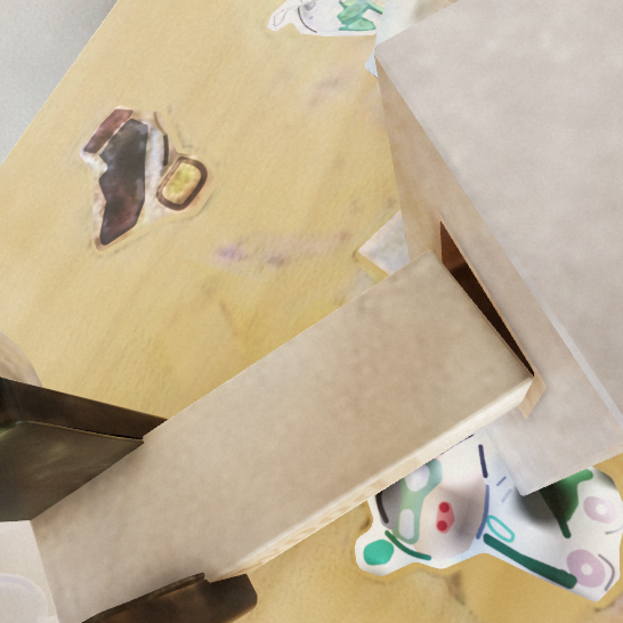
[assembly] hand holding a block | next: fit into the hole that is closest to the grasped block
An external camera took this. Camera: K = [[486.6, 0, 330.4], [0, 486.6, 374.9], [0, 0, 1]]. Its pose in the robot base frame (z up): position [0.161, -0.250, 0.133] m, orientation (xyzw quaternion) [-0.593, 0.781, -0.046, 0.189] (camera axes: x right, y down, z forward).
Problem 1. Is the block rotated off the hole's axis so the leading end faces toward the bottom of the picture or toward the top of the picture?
up
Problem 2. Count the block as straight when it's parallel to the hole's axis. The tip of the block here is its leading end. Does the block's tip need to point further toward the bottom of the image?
Yes
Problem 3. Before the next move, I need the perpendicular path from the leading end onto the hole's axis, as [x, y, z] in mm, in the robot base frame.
[2.0, 0.3, -1.4]
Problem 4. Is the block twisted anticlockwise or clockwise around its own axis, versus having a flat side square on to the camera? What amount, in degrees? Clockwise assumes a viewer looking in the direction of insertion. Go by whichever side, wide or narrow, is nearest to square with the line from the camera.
anticlockwise, 17°
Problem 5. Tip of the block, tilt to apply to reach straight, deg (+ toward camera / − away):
2°
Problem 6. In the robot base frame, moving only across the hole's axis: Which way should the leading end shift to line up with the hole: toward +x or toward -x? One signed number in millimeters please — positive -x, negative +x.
-2.0
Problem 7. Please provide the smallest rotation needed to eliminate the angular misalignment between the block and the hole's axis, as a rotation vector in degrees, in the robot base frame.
[1, 0, -7]
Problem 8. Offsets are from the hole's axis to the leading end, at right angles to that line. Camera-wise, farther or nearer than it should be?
Nearer
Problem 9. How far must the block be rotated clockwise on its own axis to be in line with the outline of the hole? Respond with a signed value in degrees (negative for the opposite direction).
-1
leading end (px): [478, 327]
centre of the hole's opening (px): [481, 315]
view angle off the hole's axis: 77°
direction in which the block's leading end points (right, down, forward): [0.84, -0.54, -0.06]
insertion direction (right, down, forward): [0.90, -0.43, -0.09]
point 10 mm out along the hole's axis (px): [423, 343]
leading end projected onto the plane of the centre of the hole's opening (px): [487, 322]
